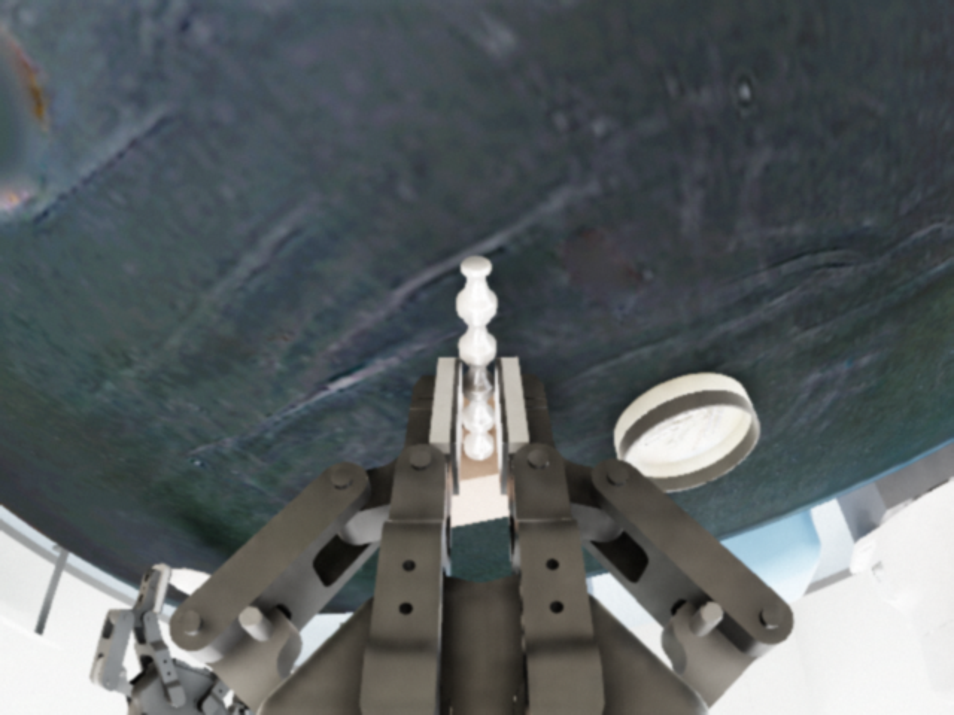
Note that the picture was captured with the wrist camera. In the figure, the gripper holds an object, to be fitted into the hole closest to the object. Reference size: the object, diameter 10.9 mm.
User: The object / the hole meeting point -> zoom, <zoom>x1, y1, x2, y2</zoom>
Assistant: <zoom>420, 350, 580, 510</zoom>
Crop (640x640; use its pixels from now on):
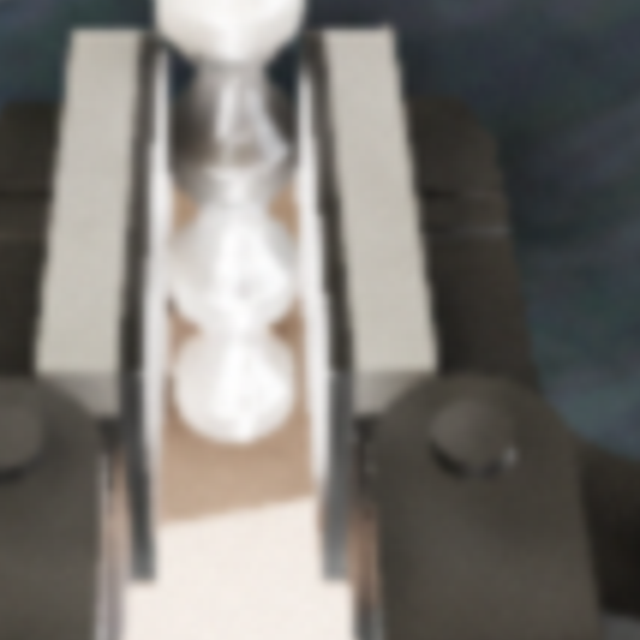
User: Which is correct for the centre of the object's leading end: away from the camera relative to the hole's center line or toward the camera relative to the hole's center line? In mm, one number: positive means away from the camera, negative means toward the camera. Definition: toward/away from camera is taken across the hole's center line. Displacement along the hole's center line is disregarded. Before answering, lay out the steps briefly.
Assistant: Leading end at (235, 395), hole at (230, 344)
Gap along the axis ≈ 1.0 mm
Pushed straight in, it lands at (235, 401)
Its miss has a component of 56.6 px toward the camera
Scale that way ≈ 8.5 px/mm
Offset = 56.6 / 8.5 = 6.7 mm
So: -6.7
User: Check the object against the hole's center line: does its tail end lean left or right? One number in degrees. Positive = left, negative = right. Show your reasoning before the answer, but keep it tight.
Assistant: Leading end at (235, 395)
30 mm back along its center line: (231, 179)
If it were straight, that would be at (238, 180)
The difference has a component of 6.1 px left
At about 12.28 px/mm, that's 6.1 / 12.28 = 0.5 mm
Its tail end leans asin(0.5 / 30) = 1° that way, so its leading end points right
So: +1
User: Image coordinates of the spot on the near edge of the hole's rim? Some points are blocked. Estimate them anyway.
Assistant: (230, 402)
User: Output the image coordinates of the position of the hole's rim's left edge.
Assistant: (159, 343)
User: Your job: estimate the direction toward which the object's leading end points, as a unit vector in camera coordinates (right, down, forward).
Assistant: [0.01, 0.73, 0.69]
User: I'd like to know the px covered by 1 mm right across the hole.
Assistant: 10.5
